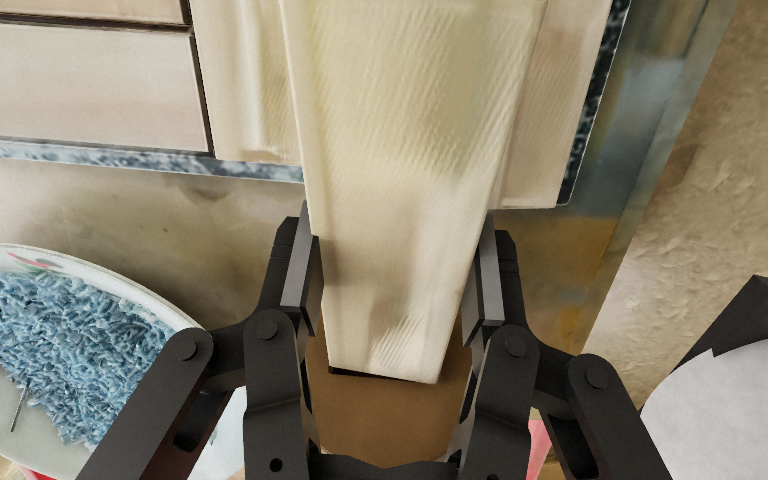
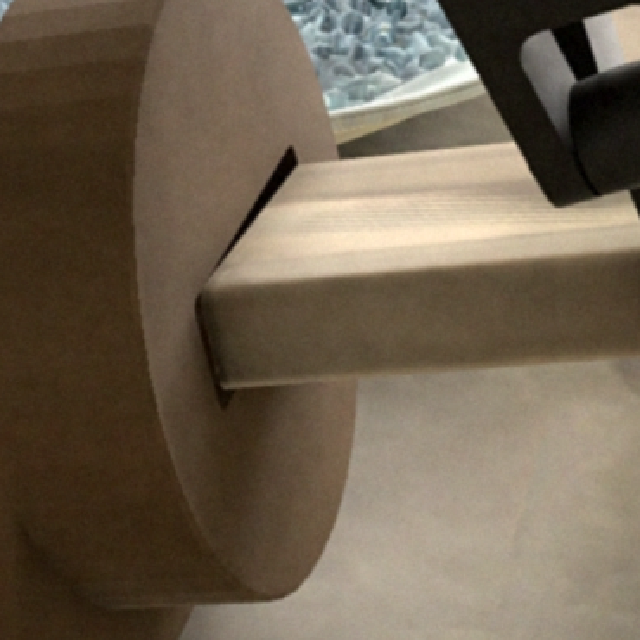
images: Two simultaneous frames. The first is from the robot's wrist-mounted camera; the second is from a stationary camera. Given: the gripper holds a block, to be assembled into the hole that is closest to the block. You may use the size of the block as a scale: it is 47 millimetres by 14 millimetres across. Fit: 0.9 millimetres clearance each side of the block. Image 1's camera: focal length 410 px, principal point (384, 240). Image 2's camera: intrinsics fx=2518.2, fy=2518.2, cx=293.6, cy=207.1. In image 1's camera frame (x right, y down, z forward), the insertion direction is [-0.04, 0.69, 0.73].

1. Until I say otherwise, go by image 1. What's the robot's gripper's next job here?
Turn the block 5° counterclockwise, as seen from its tail end. Then slide it straight in.
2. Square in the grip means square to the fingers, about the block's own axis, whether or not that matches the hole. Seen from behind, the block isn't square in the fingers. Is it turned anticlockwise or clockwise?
clockwise
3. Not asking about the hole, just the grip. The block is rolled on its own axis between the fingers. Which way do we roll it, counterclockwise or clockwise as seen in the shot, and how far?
Counterclockwise, 6°
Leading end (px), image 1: (384, 360)
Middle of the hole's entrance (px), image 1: (385, 361)
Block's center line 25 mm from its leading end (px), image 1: (386, 331)
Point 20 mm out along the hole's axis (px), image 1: (387, 338)
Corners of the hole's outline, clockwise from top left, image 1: (333, 340), (441, 350), (441, 384), (327, 373)
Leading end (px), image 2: (261, 271)
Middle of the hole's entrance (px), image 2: (259, 270)
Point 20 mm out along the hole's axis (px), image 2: (404, 257)
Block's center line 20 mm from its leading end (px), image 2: (406, 257)
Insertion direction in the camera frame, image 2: [-0.94, 0.09, 0.32]
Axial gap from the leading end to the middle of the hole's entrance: 0 mm
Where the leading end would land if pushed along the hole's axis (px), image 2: (260, 271)
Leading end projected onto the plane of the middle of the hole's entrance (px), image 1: (384, 361)
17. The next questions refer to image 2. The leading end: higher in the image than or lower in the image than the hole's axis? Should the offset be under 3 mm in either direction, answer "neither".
neither
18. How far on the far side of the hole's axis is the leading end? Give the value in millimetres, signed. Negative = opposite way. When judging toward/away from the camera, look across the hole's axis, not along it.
+1
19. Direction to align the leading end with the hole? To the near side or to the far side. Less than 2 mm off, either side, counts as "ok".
ok
